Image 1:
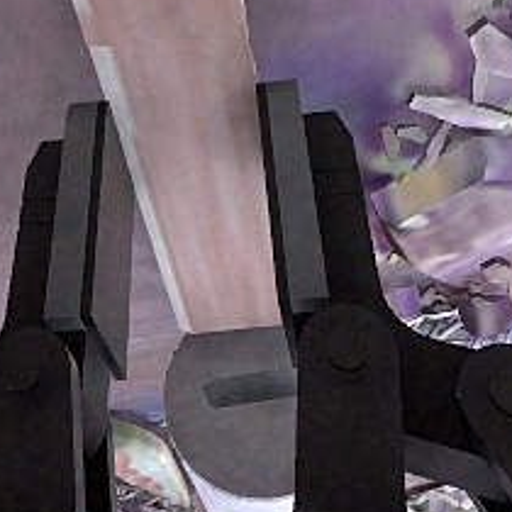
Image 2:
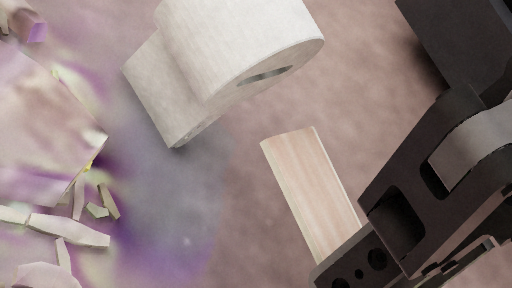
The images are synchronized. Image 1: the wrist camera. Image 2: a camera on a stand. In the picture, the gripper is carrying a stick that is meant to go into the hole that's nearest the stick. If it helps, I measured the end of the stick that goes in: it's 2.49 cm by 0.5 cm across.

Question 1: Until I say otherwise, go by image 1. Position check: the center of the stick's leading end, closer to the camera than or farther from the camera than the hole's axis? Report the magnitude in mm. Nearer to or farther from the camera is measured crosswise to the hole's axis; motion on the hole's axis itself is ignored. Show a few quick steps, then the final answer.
Image 1: leading end at (241, 317), hole at (263, 386)
Image 2: leading end at (287, 134), hole at (265, 75)
Let g be the gap along the axis, d the offset away from image 1's camera, and s the offset to the right in image 1
s ≈ 0.7 mm
In image 1 it looks 12.7 mm out along the axis: 0.47 g + 0.88 d = 12.7
In image 2 it looks 19.0 mm out along the axis: 0.98 g + 0.16 d - 0.12 s = 19.0
Solving: g = 18.8 mm, d = 4.4 mm
Answer: 4.4 mm farther

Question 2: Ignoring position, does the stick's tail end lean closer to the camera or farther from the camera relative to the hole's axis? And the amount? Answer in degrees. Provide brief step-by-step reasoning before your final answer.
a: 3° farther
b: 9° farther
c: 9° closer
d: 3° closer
If it were straight, the stick would be seen about 32° from end-on
It's seen about 35° from end-on
Its tail end leans 35 - 32 = 3° farther from the camera, so its leading end points closer to the camera
Answer: a

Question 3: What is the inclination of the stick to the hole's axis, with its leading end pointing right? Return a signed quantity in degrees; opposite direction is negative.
-4
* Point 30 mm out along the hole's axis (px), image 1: (233, 307)
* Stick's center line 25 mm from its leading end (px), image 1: (220, 235)
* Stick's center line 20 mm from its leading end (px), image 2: (315, 193)
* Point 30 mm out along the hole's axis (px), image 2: (314, 159)
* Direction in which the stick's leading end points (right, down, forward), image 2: [-0.42, -0.89, 0.16]
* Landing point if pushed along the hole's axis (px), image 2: (256, 82)
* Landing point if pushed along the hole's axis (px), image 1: (259, 365)

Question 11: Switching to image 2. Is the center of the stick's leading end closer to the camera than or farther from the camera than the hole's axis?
Farther

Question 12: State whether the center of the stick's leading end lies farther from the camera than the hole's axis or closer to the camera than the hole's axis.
Farther
